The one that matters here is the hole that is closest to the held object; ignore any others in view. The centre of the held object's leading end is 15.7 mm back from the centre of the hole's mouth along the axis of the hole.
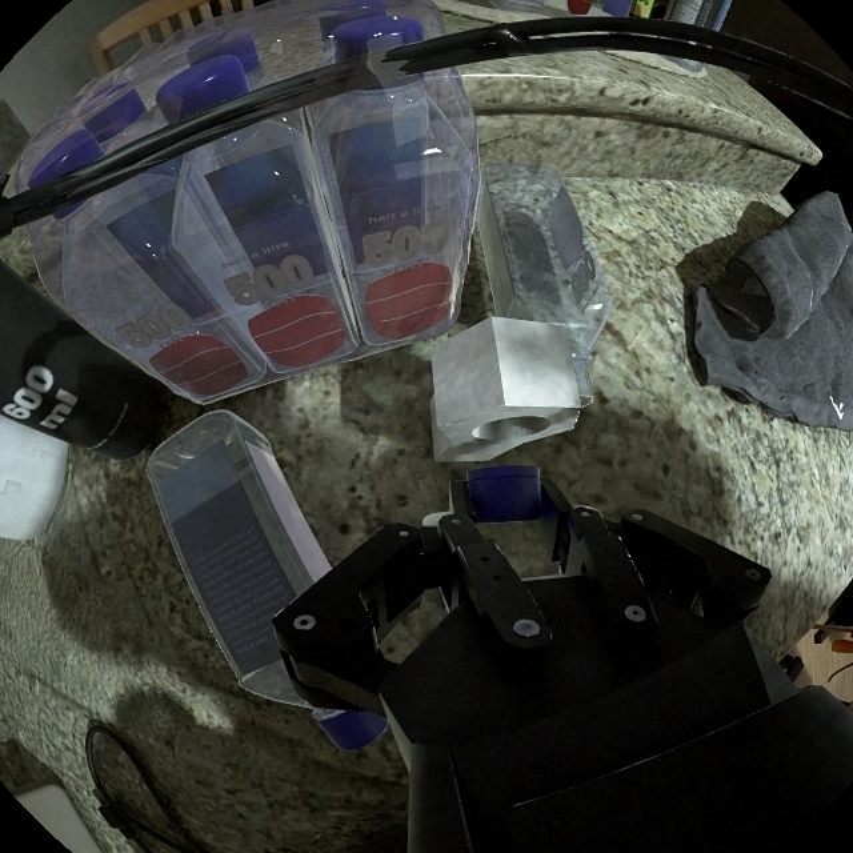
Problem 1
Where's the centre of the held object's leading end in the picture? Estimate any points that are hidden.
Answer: (502, 471)
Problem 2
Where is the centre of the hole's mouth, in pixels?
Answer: (512, 428)
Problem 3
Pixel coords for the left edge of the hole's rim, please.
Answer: (472, 434)
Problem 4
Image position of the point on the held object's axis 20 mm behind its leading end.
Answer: (505, 518)
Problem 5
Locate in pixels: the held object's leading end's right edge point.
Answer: (539, 469)
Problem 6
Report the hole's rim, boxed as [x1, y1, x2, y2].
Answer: [472, 416, 551, 439]
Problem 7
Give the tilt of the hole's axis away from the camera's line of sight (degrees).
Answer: 75.2 degrees
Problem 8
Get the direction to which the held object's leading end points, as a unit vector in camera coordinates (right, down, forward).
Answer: [-0.02, -0.96, 0.26]
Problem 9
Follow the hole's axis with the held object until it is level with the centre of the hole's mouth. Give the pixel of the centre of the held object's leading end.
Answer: (498, 436)
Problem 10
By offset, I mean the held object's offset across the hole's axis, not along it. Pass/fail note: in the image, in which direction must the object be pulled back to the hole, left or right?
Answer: Right
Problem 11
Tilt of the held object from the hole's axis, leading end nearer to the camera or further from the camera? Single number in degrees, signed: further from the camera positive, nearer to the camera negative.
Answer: -0.7
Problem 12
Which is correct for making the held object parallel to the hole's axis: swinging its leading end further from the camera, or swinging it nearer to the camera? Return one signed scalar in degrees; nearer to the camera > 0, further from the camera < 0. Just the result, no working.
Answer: -0.7
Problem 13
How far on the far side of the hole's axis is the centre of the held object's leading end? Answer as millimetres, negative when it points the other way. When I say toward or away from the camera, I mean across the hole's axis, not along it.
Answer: 10
